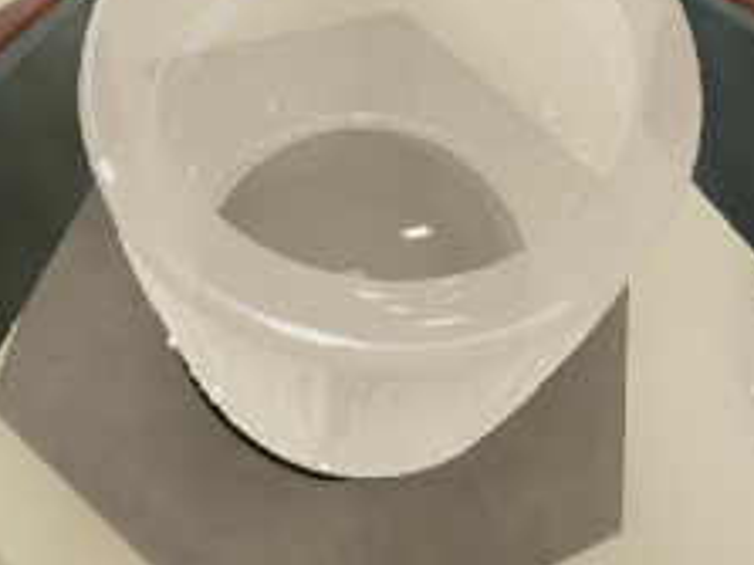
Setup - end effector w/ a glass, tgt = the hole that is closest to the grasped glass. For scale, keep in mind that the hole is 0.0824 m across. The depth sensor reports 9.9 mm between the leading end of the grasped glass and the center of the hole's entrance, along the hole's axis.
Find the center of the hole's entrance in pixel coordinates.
[353, 289]
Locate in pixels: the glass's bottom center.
[363, 278]
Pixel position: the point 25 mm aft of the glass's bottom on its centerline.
[367, 242]
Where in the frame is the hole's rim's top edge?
[352, 127]
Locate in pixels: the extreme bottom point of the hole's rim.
[354, 483]
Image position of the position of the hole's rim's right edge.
[520, 297]
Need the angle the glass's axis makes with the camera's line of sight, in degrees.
16
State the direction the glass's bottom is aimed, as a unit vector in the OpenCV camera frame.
[-0.01, 0.41, 0.91]
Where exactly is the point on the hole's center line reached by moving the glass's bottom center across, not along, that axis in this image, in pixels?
[363, 279]
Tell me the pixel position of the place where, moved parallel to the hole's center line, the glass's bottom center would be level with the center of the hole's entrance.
[354, 288]
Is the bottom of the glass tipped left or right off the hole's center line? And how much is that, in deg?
11 degrees right
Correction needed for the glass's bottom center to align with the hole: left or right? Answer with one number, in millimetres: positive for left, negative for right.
0.2
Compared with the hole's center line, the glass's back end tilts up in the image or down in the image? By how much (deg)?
2 degrees up
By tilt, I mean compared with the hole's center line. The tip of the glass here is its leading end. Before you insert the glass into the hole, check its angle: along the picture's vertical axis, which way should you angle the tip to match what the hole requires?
Up
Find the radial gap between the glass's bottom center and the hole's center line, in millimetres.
0.3
